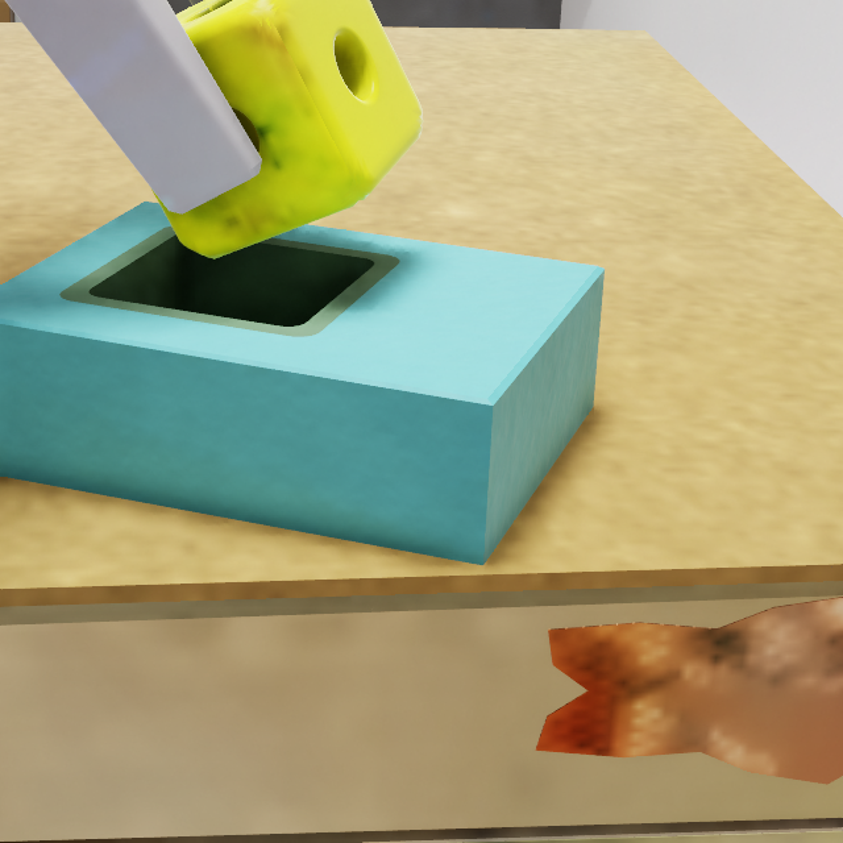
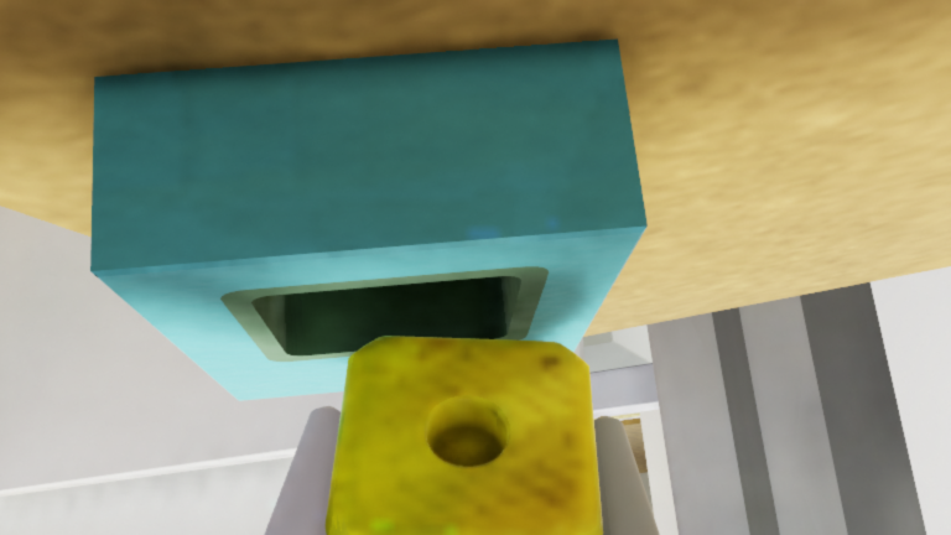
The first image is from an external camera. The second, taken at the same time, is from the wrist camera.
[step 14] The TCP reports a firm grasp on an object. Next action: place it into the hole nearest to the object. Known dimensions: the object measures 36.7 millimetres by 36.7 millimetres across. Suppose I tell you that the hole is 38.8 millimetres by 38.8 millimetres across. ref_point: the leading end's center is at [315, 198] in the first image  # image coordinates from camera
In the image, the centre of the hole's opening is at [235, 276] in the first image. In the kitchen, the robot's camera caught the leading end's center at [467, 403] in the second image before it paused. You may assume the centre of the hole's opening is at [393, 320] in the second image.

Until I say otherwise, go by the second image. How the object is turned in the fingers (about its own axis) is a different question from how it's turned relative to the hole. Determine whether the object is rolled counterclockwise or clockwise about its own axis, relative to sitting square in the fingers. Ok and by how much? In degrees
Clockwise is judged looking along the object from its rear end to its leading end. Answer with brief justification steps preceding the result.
Across its leading end, its midline runs from [359, 399] to [574, 406]
Square in the fingers, that would run from [359, 398] to [574, 407]
So it's rolled about 1° counterclockwise
Answer: 1 degree counterclockwise
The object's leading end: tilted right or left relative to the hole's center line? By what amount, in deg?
7 degrees right
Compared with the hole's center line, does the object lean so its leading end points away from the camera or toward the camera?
Away
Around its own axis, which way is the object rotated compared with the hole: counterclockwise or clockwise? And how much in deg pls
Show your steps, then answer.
Across its leading end, its midline runs from [359, 399] to [574, 406]
Matched to the hole, that would run from [359, 400] to [574, 405]
So it's rolled about 1° clockwise
Answer: 1 degree clockwise
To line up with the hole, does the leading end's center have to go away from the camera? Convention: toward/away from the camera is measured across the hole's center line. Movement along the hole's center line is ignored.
No
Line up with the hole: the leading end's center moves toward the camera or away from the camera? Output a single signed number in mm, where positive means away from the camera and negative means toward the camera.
-10.3
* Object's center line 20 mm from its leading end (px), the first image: [262, 94]
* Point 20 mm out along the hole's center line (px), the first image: [236, 164]
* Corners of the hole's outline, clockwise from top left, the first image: [81, 294], [181, 231], [379, 260], [298, 329]
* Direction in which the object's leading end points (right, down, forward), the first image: [0.44, 0.84, 0.32]
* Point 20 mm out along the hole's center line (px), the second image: [402, 446]
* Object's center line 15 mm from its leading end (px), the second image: [464, 480]
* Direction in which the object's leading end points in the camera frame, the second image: [0.02, -0.71, 0.71]
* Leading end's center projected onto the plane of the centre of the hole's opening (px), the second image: [460, 329]
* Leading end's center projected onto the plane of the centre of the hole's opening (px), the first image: [314, 266]
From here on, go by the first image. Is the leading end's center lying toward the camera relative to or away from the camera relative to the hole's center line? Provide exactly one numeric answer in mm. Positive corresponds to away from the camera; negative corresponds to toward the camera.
+6.2
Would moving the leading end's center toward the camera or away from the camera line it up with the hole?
Toward
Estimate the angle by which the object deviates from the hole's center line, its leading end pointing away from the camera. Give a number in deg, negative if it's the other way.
-4
